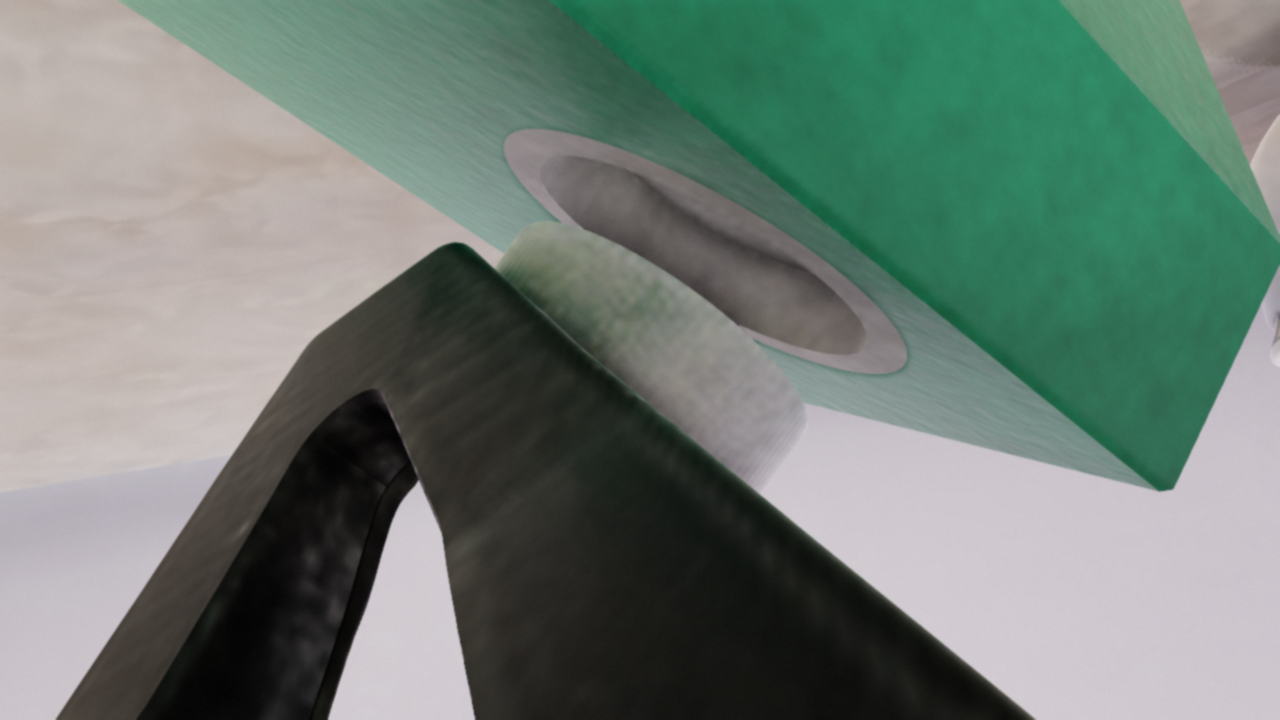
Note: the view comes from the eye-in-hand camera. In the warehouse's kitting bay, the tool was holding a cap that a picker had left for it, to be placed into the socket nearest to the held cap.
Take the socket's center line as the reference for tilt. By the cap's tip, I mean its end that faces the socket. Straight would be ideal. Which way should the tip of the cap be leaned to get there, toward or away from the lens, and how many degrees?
Toward the lens, 6°

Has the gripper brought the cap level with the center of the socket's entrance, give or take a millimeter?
No
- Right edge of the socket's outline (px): [859, 352]
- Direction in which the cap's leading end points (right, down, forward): [0.57, -0.79, 0.23]
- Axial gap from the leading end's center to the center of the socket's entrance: 6.4 mm
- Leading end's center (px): [661, 333]

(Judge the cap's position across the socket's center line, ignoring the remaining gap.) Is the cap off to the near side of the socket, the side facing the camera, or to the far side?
near

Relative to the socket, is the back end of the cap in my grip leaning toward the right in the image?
No
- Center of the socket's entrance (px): [699, 262]
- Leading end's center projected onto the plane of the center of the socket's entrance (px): [702, 261]
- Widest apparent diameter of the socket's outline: 372 px
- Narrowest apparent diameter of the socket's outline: 92 px
